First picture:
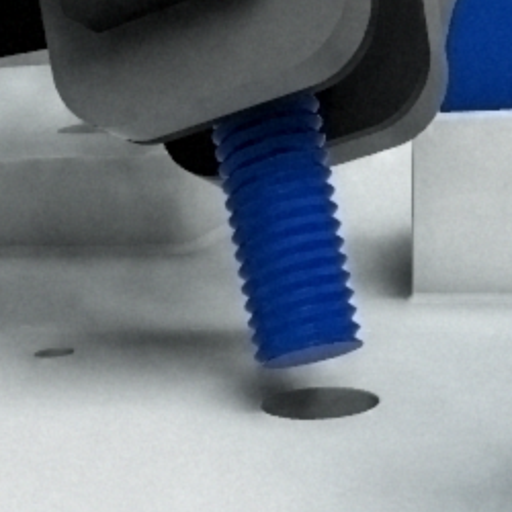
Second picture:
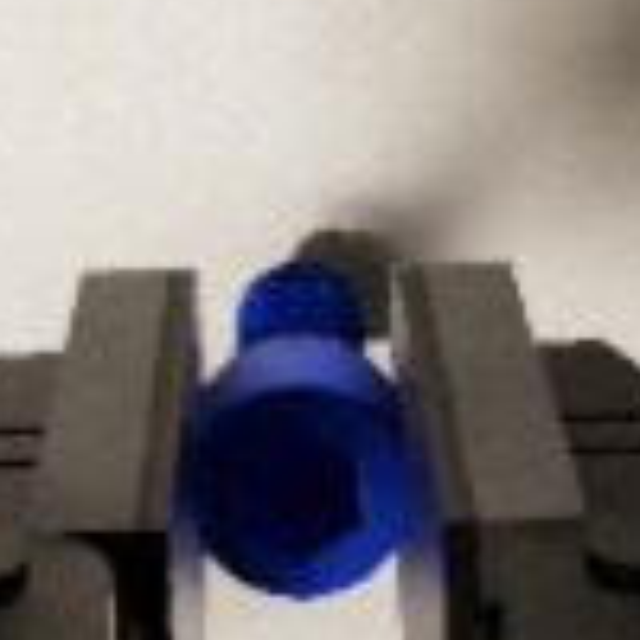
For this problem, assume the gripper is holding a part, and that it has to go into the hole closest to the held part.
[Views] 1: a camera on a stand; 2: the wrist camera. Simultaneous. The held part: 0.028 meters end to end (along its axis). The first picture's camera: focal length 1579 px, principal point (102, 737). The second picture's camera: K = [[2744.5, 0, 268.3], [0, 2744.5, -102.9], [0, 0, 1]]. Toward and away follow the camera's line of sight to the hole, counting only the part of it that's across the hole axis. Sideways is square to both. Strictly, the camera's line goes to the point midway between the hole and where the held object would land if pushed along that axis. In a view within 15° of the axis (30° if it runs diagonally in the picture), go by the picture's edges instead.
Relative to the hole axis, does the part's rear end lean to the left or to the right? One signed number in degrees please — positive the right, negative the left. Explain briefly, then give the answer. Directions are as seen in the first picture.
Leading end at (309, 356)
10 mm back along its center line: (284, 223)
If it were straight, that would be at (305, 218)
The difference has a component of 21.4 px to the left
At about 13.73 px/mm, that's 21.4 / 13.73 = 1.6 mm
Its rear end leans asin(1.6 / 10) = 9° that way, so its leading end points to the right
=> -9
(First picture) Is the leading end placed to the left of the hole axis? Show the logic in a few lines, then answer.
Leading end at (309, 356), hole at (319, 401)
Gap along the axis ≈ 4.1 mm
Pushed straight in, it lands at (310, 409)
Its miss has a component of 9.1 px to the left
Scale that way ≈ 13.14 px/mm
Offset = 9.1 / 13.14 = 0.7 mm
=> Yes
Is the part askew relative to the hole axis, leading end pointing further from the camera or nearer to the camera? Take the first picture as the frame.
Nearer
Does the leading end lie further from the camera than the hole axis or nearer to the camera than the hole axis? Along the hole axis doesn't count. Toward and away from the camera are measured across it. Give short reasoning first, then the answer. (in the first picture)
The first picture: leading end at (309, 356), hole at (319, 401)
The second picture: leading end at (299, 317), hole at (351, 286)
Let g be the gap along the axis, d the offset away from the first picture's camera, and s the offset to the right in the first picture
s ≈ -0.7 mm
In the first picture it looks 3.4 mm out along the axis: 0.96 g + 0.27 d = 3.4
In the second picture it looks -2.0 mm across the axis (right is positive): 0.73 d + 0.69 s = -2.0
Solving: g = 4.1 mm, d = -2.1 mm
=> Nearer
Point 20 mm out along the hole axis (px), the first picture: (312, 127)
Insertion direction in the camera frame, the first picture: [0.09, 0.89, 0.46]
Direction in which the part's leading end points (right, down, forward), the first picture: [0.19, 0.98, 0.05]
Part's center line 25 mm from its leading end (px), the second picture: (299, 472)
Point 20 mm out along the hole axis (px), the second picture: (251, 474)
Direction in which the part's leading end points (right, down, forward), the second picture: [0.01, -0.20, 0.98]
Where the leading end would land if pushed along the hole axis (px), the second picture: (318, 281)
